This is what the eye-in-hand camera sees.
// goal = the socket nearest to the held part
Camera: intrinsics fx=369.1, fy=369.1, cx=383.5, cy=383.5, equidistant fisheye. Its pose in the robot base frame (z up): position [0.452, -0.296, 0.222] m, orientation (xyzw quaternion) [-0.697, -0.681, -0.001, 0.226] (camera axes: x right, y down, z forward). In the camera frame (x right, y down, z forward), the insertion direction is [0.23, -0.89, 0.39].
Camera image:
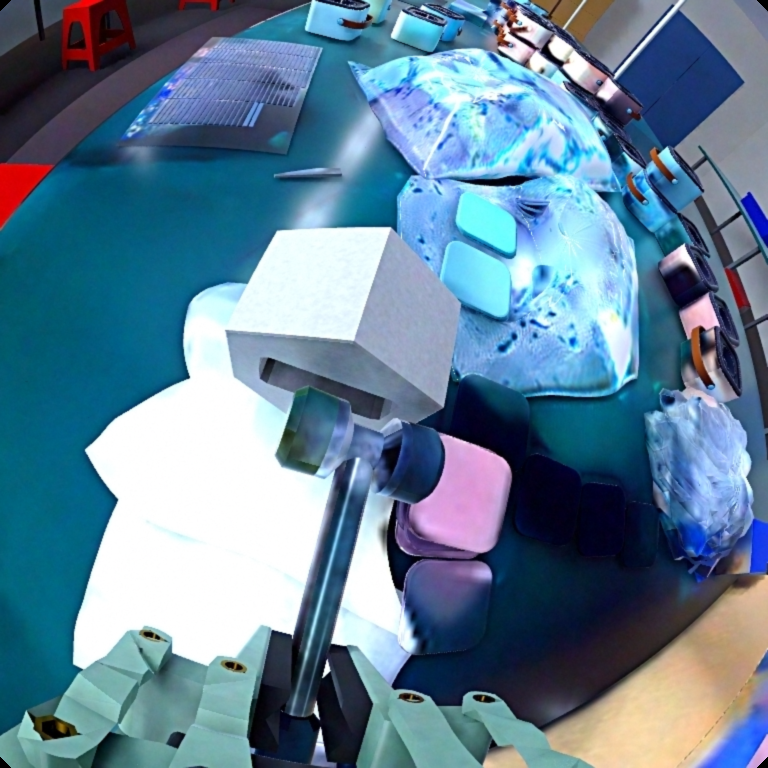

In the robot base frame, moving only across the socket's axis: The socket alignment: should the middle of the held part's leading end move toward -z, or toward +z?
-z
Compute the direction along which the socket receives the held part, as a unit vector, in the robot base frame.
[-0.95, 0.32, 0.00]
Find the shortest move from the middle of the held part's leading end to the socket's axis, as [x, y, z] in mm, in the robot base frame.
[-5.3, -15.9, -17.7]
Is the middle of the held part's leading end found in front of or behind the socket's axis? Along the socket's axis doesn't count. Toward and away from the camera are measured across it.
In front
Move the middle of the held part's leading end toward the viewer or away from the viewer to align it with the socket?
Away
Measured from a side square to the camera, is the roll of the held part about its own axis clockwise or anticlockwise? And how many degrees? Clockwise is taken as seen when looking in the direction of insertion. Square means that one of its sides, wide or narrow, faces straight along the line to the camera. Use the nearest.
Clockwise, 15°
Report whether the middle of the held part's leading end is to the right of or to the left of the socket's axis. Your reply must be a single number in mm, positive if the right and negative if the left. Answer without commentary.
18.9
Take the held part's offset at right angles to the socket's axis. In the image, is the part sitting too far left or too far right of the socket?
Right
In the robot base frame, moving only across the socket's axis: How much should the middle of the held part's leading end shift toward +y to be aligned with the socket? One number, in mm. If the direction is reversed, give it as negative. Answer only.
-15.9
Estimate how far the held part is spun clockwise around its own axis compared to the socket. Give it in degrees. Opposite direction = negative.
3
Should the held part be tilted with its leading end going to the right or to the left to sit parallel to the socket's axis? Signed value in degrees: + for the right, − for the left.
0
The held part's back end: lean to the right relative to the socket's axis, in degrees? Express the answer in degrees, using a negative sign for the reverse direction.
0
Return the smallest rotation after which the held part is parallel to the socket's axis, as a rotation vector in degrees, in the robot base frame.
[0, -1, -1]
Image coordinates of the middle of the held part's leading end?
(370, 409)
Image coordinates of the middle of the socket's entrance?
(324, 391)
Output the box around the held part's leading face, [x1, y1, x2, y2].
[302, 382, 435, 431]
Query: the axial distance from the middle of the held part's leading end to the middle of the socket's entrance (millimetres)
7.0 mm
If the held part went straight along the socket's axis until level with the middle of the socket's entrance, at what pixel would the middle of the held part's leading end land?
(374, 392)
